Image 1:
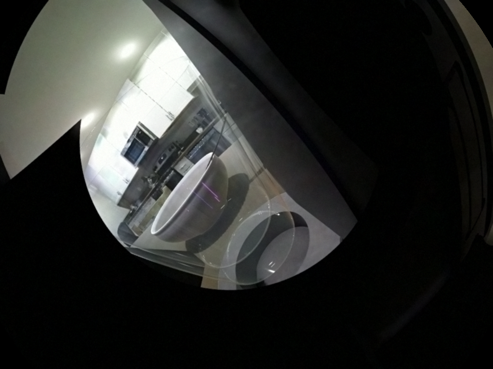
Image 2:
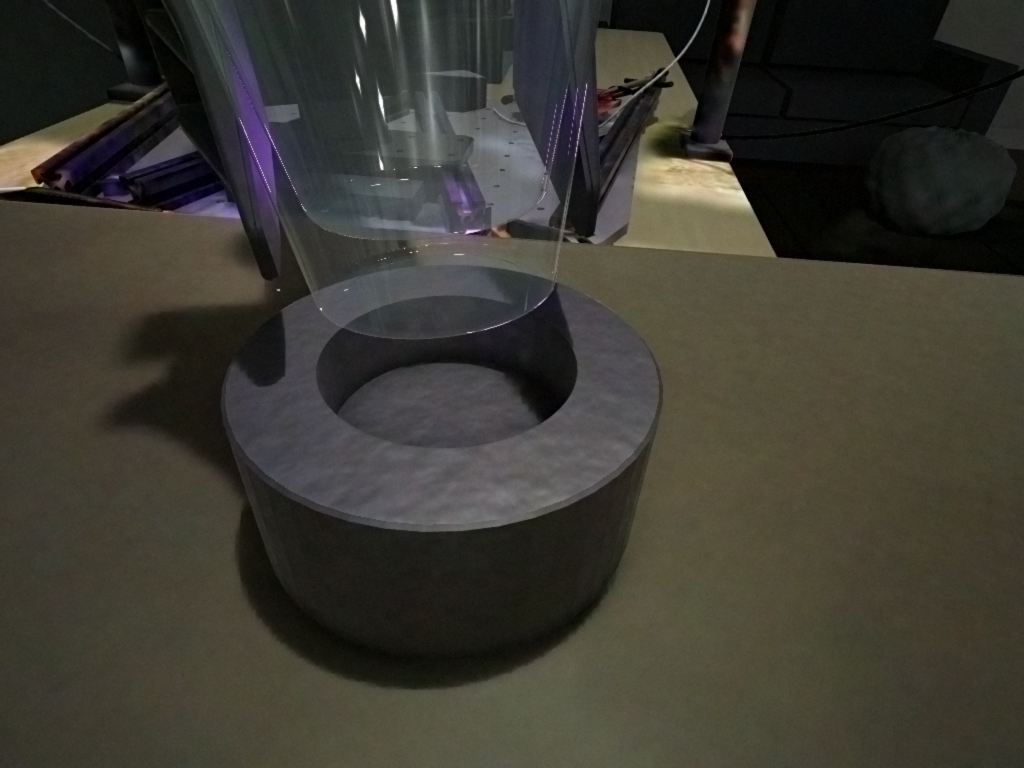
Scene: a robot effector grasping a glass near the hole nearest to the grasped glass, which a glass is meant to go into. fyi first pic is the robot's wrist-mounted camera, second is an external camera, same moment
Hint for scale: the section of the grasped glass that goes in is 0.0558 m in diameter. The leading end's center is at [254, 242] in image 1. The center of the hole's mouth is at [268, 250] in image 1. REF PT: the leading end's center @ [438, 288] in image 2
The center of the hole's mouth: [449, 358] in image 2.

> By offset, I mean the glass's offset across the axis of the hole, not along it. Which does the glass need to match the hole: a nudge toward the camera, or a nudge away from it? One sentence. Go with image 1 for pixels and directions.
It needs a nudge away from the camera.
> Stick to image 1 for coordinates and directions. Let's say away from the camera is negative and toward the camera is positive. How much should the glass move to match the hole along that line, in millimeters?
-5 mm
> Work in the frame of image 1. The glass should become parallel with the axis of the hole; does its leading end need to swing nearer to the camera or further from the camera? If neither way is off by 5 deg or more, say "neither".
nearer
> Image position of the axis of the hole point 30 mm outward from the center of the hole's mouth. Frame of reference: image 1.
[232, 224]
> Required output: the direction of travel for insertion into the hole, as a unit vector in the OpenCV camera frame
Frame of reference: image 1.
[0.69, 0.61, 0.38]
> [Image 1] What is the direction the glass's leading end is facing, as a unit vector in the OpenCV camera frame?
[0.62, 0.61, 0.50]
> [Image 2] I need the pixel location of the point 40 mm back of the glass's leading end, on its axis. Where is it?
[412, 76]
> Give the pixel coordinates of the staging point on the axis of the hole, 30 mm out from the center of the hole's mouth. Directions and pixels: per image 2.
[445, 230]
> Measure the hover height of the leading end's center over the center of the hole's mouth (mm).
15 mm
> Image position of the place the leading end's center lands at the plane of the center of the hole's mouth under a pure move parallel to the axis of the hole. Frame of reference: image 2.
[440, 347]
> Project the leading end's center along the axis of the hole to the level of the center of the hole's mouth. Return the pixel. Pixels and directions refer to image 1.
[272, 253]
